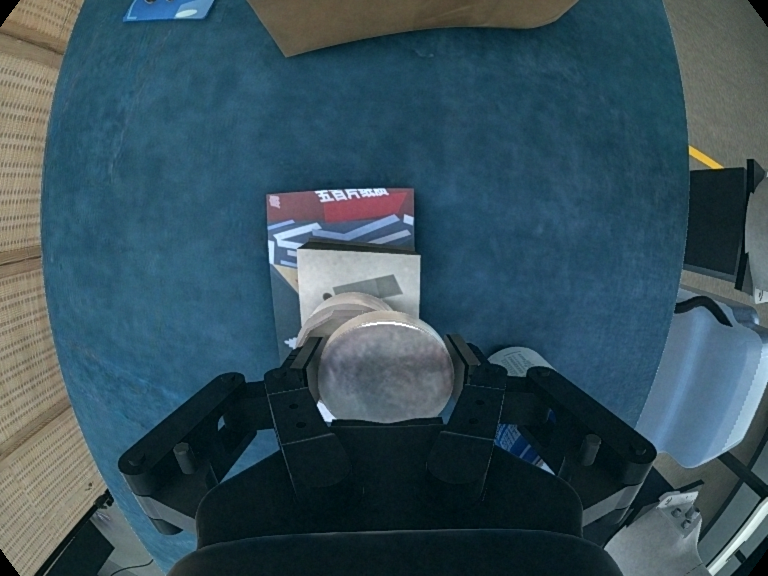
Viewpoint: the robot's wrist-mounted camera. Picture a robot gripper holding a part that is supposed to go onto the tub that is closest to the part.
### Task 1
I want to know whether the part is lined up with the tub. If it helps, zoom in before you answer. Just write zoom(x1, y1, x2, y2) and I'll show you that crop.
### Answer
zoom(220, 250, 540, 570)
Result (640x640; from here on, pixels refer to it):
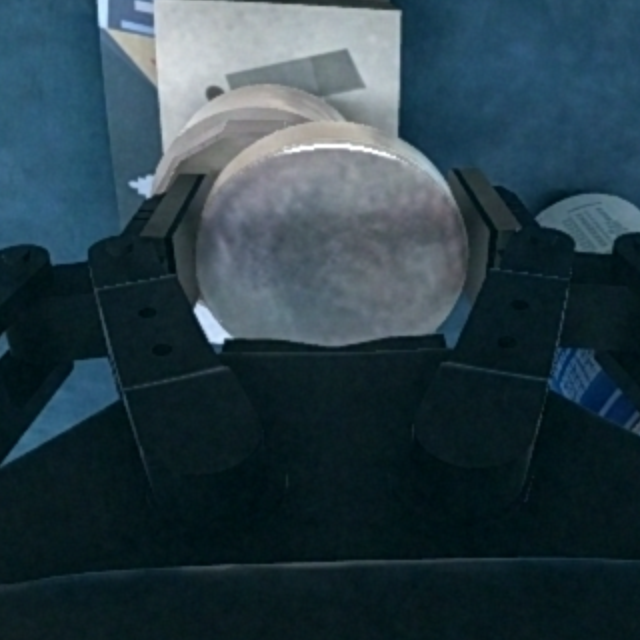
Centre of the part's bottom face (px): x=330, y=241
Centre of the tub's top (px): x=255, y=234
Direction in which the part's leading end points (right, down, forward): [-0.01, -0.26, 0.97]
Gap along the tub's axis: 4.6 mm
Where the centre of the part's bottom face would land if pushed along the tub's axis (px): x=330, y=232
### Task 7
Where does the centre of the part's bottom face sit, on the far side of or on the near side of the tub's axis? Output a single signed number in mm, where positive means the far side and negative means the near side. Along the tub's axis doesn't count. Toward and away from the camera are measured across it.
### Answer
-3.0
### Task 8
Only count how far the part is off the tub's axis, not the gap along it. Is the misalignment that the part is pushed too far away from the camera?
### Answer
No
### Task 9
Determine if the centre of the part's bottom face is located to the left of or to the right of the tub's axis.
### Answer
Right
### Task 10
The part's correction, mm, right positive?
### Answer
-17.2 mm
